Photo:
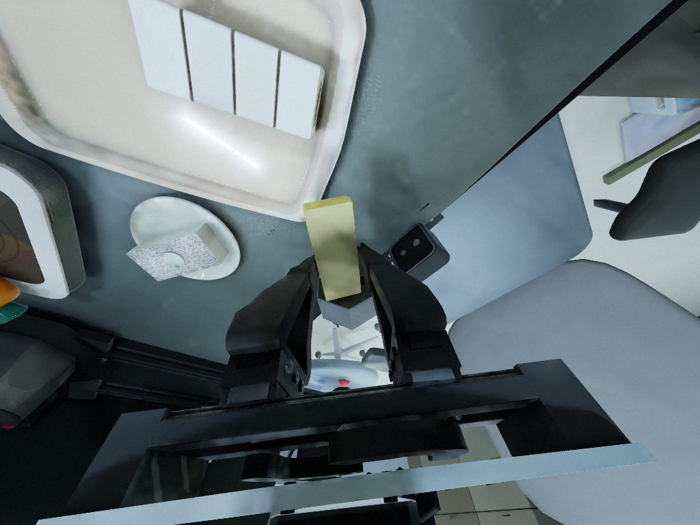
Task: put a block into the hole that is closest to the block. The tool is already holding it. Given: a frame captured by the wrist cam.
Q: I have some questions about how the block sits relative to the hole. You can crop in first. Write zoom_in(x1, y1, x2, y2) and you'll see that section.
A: zoom_in(260, 190, 440, 370)
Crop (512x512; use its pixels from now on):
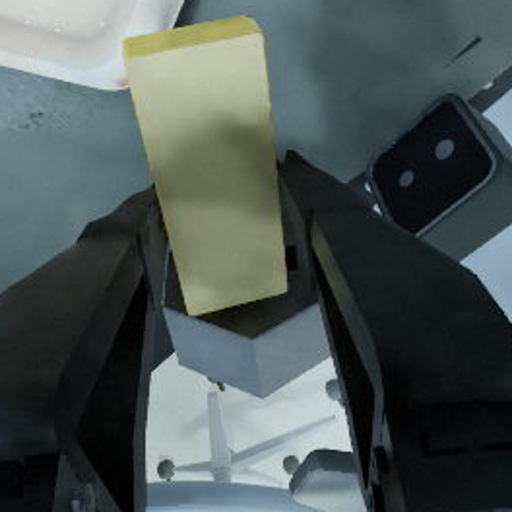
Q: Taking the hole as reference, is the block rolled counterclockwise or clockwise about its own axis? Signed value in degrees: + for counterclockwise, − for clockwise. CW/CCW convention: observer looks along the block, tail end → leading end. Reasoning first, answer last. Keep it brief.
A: Across its leading end, its midline runs from (186, 305) to (283, 280)
Matched to the hole, that would run from (186, 297) to (285, 287)
So it's rolled about 12° counterclockwise
Answer: 12
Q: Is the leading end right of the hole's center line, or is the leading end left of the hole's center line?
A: left
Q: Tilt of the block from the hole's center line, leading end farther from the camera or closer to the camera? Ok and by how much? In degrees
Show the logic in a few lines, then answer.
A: If it were straight, the block would be seen about 43° from end-on
It's seen about 43° from end-on
Its tail end leans 43 - 43 = 0°
Answer: 0°
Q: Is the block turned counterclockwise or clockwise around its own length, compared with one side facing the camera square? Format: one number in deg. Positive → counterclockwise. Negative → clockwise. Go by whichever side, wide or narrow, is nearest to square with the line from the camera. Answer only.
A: 5
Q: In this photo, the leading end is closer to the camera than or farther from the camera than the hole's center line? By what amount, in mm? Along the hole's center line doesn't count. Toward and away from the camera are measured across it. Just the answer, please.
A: closer, 13.8 mm
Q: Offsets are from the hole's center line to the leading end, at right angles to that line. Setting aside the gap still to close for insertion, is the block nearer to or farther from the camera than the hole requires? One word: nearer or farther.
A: nearer
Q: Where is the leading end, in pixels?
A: (235, 292)
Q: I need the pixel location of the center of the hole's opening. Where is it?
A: (249, 262)
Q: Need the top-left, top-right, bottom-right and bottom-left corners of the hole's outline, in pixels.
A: (202, 254), (295, 245), (299, 269), (201, 279)
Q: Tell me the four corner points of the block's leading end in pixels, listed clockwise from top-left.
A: (183, 292), (279, 268), (288, 292), (189, 318)
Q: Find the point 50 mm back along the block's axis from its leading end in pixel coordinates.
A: (210, 146)
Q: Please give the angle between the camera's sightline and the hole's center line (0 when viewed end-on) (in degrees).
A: 45°
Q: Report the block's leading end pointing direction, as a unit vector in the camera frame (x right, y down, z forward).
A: [0.10, 0.77, 0.63]
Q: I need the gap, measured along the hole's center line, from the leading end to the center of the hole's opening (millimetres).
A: 2.5 mm
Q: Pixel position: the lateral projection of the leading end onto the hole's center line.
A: (248, 256)
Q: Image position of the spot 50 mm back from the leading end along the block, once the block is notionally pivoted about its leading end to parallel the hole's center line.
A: (209, 147)
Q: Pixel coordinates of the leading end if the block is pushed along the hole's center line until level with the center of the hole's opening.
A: (236, 298)
